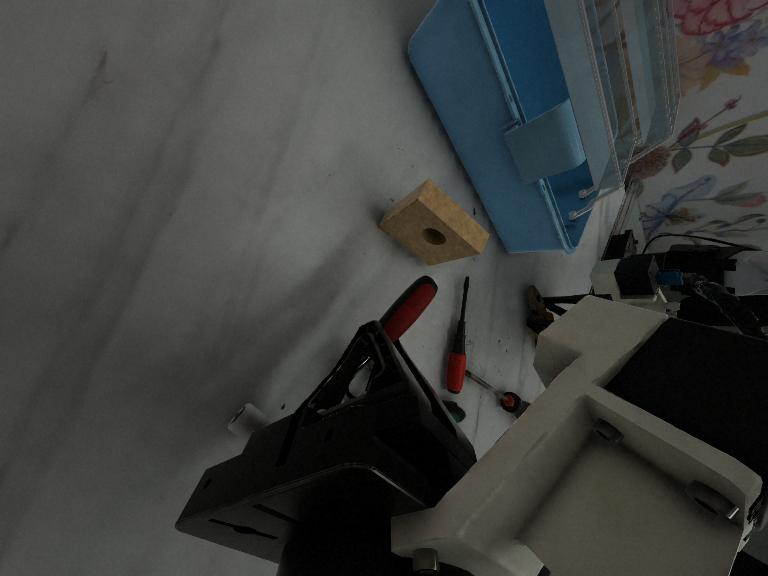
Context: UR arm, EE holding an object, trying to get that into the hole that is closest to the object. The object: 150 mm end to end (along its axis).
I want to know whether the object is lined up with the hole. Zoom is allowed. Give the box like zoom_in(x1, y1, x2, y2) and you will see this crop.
zoom_in(370, 180, 530, 340)
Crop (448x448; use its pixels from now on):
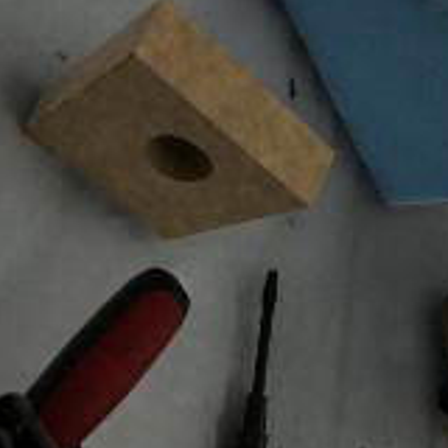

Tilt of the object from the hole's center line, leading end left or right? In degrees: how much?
17° right

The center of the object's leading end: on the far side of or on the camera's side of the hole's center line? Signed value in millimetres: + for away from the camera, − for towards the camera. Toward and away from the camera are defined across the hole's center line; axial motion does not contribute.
-1.6

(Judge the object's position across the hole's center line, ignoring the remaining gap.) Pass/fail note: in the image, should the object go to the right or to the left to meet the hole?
To the left

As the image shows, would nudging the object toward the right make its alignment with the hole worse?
Yes

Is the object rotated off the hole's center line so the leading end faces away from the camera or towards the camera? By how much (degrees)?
1° away

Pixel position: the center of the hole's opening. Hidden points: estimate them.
(176, 159)

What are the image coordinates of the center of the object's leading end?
(173, 281)

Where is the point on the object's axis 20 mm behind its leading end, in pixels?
(122, 337)

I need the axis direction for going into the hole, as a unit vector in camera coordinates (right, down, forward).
[0.44, -0.86, 0.27]

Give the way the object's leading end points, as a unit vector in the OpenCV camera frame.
[0.68, -0.69, 0.24]

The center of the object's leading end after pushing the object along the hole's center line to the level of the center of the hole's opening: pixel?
(221, 175)
